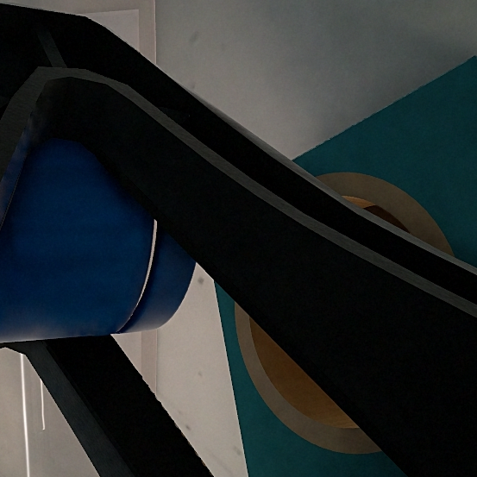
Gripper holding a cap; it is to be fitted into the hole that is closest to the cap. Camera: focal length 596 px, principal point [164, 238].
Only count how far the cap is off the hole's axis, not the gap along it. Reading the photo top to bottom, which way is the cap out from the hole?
Toward the top

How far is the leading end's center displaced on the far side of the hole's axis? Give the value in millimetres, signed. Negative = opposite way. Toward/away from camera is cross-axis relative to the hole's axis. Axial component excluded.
6.3

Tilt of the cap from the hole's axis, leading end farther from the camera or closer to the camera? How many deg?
closer, 10 degrees

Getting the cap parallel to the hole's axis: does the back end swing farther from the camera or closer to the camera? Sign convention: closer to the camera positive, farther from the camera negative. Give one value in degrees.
10

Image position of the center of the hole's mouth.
[329, 309]

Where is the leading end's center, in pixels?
[140, 203]

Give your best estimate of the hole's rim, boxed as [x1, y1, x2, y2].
[248, 196, 439, 428]

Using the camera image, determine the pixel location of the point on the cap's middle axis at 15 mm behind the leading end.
[15, 202]

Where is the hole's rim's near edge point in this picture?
[439, 323]

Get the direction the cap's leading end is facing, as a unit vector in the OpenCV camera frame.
[0.89, -0.02, 0.45]

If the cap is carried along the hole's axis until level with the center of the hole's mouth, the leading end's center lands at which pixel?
[298, 220]
